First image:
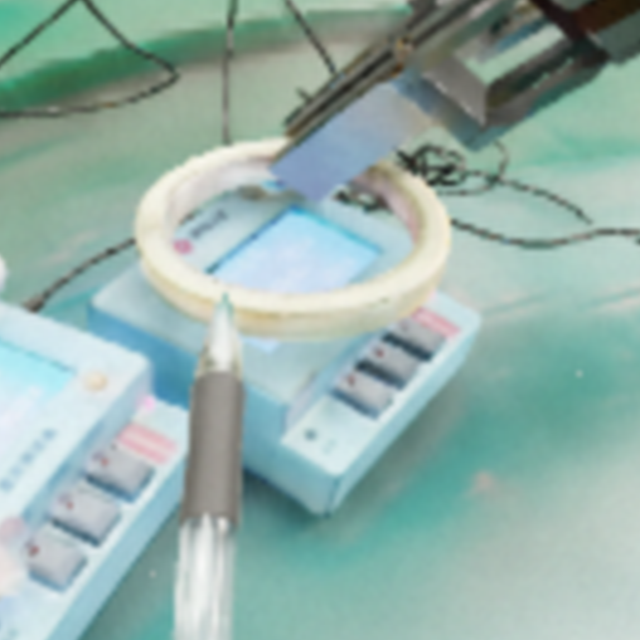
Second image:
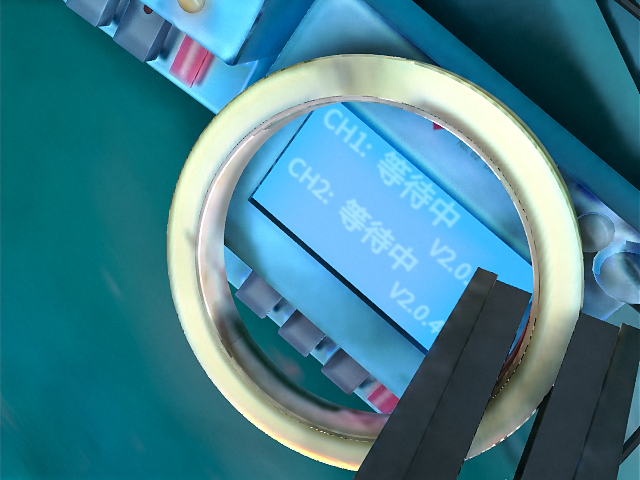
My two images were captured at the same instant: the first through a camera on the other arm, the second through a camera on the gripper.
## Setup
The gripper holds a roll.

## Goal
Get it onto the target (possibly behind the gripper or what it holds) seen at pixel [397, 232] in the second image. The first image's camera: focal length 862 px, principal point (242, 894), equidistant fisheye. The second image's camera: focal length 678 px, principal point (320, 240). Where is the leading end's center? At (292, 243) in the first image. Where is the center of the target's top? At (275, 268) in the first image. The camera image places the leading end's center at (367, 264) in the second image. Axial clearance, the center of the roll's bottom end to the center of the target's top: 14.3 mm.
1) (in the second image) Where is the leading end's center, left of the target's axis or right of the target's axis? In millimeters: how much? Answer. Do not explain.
3.4 mm left
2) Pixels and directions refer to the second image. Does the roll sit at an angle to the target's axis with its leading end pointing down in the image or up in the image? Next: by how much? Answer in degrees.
7° down
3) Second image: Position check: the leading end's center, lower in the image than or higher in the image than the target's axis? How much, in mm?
3.5 mm lower
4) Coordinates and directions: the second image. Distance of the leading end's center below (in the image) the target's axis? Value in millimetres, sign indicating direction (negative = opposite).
3.5
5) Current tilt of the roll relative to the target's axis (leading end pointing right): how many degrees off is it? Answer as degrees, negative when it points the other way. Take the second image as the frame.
0
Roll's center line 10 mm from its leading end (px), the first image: (292, 219)
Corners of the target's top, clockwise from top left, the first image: (84, 302), (265, 167), (446, 253), (287, 405)
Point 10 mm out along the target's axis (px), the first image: (278, 246)
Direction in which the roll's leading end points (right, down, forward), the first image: [0.04, 0.15, 0.99]
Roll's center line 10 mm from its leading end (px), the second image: (354, 275)
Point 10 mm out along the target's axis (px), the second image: (386, 245)
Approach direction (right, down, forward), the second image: [0.35, -0.33, 0.88]
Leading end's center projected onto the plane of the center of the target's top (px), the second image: (383, 243)
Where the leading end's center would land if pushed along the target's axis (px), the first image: (286, 275)
